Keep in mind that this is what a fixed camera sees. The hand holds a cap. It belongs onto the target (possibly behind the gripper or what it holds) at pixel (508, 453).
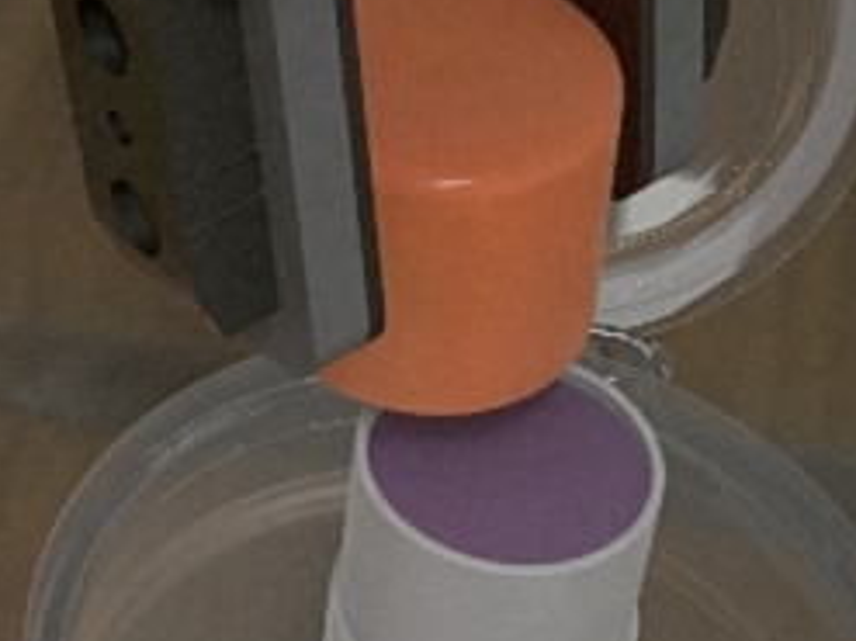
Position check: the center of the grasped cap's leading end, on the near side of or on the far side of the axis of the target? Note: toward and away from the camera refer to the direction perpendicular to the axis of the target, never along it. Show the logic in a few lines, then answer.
Bottom at (429, 292), target at (508, 453)
Gap along the axis ≈ 6.3 mm
Pushed straight on, it lands at (422, 346)
Its miss has a component of 91.9 px to the far side
Scale that way ≈ 8.57 px/mm
Offset = 91.9 / 8.57 = 10.7 mm
=> far side

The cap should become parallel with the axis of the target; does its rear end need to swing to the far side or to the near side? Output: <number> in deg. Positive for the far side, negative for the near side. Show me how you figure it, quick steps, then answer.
Bottom at (429, 292)
20 mm back along its center line: (443, 113)
If it were straight, that would be at (453, 104)
The difference has a component of 9.3 px to the near side
At about 8.0 px/mm, that's 9.3 / 8.0 = 1.2 mm
Its rear end leans asin(1.2 / 20) = 3° that way, so its bottom points to the far side
=> 3

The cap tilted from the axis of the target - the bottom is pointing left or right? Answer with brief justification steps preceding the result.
Bottom at (429, 292)
20 mm back along its center line: (443, 113)
If it were straight, that would be at (453, 104)
The difference has a component of 9.2 px left
At about 13.0 px/mm, that's 9.2 / 13.0 = 0.7 mm
Its rear end leans asin(0.7 / 20) = 2° that way, so its bottom points right
=> right

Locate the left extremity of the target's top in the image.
(354, 428)

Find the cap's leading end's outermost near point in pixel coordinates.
(409, 414)

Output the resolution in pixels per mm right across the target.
12.5

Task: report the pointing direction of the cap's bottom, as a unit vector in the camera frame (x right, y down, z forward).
[0.03, 0.73, 0.68]

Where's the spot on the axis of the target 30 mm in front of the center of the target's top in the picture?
(556, 171)

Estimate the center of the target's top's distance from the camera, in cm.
19.1 cm

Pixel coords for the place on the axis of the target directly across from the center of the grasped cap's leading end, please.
(517, 398)
